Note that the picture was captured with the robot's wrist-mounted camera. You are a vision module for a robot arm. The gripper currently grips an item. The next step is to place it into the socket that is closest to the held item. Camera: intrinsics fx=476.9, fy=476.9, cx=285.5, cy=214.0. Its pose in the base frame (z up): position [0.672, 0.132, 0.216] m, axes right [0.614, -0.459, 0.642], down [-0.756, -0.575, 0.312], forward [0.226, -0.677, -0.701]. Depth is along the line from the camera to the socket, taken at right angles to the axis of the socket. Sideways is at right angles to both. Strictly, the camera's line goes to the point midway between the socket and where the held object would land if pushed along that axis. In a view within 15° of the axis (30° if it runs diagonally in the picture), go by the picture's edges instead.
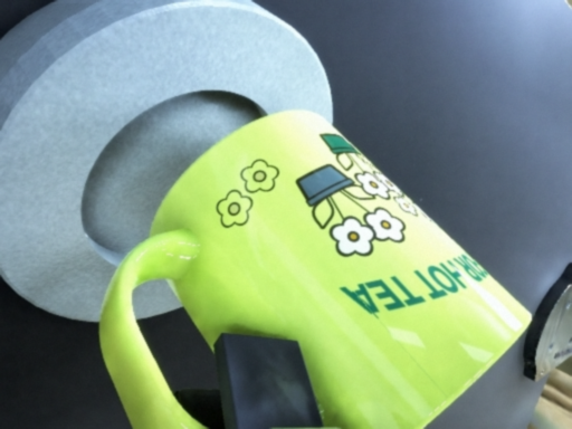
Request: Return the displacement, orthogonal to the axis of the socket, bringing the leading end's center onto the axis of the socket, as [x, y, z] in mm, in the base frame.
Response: [-14.0, 0.1, -3.2]
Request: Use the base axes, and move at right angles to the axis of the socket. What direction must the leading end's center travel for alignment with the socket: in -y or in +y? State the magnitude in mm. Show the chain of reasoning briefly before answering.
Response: Move right ≈ -14.3 mm, along [0.98, -0.01, 0.22]
Move away from the camera ≈ 0.1 mm, along [0.04, -0.97, -0.22]
y: -14.3 × -0.01 + 0.1 × -0.97 = 0.0 mm
Answer: 0.0 mm
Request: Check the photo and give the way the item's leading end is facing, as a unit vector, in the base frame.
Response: [0.24, 0.42, -0.87]
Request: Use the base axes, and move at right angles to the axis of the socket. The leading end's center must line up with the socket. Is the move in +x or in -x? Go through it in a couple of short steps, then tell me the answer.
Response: Move right ≈ -14.3 mm, along [0.98, -0.01, 0.22]
Move away from the camera ≈ 0.1 mm, along [0.04, -0.97, -0.22]
x: -14.3 × 0.98 + 0.1 × 0.04 = -14.0 mm
Answer: -x
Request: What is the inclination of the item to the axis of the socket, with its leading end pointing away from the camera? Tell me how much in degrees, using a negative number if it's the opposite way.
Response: -12
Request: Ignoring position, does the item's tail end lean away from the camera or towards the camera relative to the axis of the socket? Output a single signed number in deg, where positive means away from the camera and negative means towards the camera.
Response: 12
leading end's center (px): [246, 196]
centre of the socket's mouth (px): [192, 190]
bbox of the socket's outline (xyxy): [81, 90, 280, 271]
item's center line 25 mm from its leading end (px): [285, 243]
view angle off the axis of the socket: 46°
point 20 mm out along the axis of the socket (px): [216, 219]
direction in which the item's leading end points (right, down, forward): [-0.61, -0.70, 0.38]
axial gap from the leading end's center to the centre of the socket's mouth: 21.3 mm
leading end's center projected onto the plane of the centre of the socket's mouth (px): [218, 167]
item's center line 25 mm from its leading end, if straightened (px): [284, 236]
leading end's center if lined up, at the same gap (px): [218, 221]
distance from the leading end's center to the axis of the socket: 14.3 mm
